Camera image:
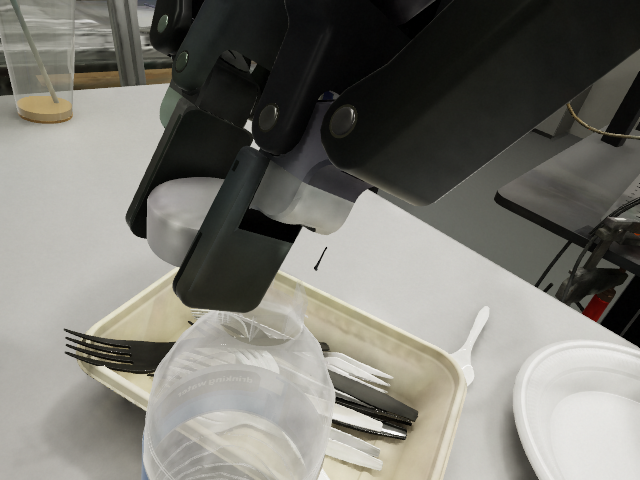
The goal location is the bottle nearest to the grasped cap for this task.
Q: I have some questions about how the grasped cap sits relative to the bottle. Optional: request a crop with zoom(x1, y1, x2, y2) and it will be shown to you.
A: zoom(60, 90, 400, 430)
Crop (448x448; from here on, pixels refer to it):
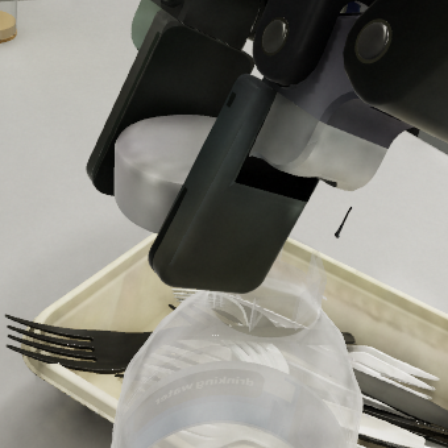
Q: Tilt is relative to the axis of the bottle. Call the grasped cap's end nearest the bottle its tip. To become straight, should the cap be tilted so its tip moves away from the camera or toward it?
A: It should be tilted so its tip moves away from the camera.
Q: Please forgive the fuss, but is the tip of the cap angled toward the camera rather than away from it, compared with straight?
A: Yes
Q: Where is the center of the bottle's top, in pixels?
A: [271, 263]
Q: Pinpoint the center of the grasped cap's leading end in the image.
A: [193, 199]
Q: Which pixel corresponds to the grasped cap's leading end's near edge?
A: [182, 242]
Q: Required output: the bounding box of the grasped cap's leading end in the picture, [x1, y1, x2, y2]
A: [114, 163, 268, 243]
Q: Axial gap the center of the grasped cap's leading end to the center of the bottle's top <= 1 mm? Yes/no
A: no
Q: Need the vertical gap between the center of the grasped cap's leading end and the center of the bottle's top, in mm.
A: 12
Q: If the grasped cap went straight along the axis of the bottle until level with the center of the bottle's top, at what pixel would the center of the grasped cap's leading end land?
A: [188, 247]
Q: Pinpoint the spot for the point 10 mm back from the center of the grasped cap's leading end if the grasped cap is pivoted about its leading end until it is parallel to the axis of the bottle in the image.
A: [198, 156]
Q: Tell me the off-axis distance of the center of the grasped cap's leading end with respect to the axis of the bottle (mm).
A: 17
